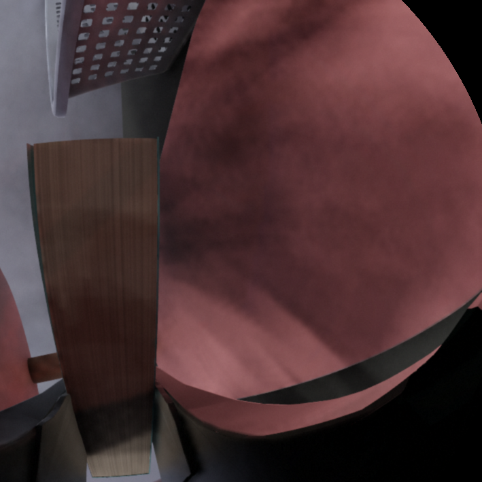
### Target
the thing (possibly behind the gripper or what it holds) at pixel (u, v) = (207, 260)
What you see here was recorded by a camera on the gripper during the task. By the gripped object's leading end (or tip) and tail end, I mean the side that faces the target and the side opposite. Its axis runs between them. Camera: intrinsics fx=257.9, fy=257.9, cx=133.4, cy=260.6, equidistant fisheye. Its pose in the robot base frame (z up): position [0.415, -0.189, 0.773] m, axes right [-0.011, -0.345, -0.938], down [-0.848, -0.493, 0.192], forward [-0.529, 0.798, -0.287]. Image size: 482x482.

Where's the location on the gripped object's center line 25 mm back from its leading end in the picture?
(86, 268)
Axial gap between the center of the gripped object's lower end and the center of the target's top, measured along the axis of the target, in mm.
50 mm
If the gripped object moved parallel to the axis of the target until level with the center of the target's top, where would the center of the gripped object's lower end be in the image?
(193, 251)
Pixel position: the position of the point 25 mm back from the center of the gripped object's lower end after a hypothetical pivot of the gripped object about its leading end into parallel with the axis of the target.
(87, 274)
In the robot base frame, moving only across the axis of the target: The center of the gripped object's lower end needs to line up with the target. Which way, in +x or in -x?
+x
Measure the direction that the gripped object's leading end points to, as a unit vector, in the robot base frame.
[-0.02, -0.24, -0.97]
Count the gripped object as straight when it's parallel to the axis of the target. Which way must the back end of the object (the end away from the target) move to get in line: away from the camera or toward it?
Toward it
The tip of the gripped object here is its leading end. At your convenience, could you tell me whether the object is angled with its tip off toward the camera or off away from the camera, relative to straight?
Toward
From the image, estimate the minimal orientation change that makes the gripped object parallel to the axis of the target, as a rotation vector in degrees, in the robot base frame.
[14, -1, 0]
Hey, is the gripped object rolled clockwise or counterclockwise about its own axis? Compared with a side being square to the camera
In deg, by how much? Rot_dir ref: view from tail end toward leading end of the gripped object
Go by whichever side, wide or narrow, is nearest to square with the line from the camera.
Clockwise, 19 degrees
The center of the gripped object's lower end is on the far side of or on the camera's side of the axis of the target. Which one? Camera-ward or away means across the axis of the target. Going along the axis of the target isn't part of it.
Far side
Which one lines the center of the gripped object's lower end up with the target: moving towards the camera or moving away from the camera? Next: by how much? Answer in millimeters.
Towards, 15 mm
